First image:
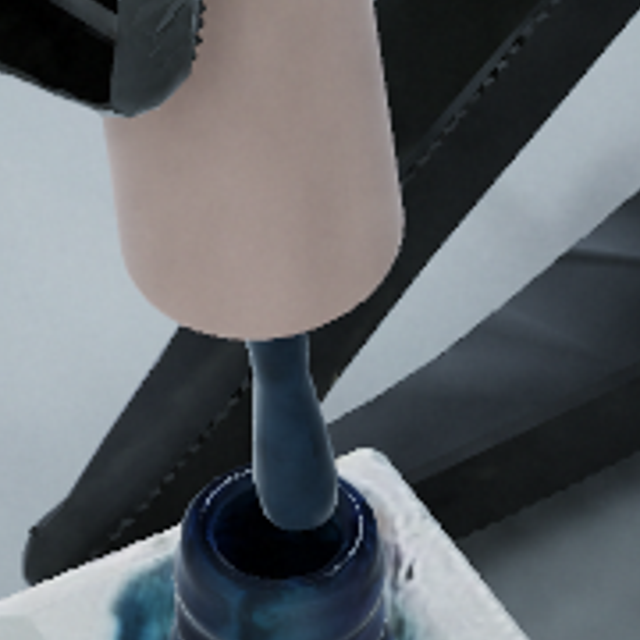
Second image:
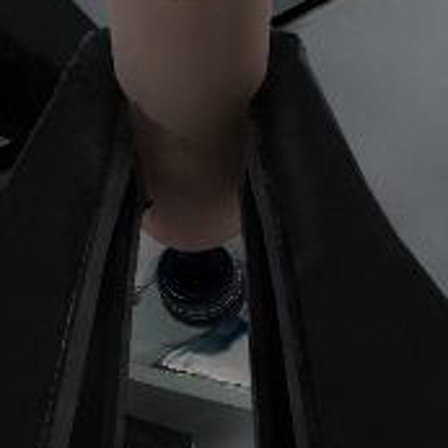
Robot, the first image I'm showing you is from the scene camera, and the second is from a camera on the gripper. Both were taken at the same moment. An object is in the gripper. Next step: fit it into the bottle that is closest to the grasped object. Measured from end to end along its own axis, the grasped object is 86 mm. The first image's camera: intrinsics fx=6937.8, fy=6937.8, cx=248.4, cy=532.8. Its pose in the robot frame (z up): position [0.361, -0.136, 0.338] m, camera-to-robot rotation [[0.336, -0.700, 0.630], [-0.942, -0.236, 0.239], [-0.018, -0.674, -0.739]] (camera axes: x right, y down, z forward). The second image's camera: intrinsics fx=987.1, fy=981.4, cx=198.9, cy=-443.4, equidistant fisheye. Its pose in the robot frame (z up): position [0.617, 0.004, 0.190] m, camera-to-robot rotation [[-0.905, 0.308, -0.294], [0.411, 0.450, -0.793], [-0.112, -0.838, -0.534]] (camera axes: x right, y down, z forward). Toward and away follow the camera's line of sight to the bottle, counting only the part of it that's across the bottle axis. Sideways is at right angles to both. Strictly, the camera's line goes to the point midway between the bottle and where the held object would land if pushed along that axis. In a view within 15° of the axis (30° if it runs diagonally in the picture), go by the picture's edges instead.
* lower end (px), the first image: x=301, y=512
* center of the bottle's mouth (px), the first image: x=279, y=524
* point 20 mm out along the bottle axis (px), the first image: x=273, y=281
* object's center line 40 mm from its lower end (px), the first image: x=236, y=49
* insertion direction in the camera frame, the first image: [0.02, 0.67, 0.74]
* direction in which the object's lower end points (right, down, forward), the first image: [0.09, 0.61, 0.79]
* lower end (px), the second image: x=194, y=252
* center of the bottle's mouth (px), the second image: x=194, y=269
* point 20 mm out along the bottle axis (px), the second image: x=176, y=230
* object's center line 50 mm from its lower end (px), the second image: x=191, y=115
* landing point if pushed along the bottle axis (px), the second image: x=196, y=257
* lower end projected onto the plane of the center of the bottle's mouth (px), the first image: x=301, y=544
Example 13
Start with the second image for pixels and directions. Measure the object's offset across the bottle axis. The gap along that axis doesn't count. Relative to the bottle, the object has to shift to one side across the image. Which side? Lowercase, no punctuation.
left
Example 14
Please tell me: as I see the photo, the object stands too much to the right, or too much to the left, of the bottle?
Too much to the right
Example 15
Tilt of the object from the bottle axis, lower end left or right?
left
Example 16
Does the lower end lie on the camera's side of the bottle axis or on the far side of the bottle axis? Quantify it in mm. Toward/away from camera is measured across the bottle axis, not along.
far side, 1.8 mm
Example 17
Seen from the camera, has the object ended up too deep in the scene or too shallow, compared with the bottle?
Too deep
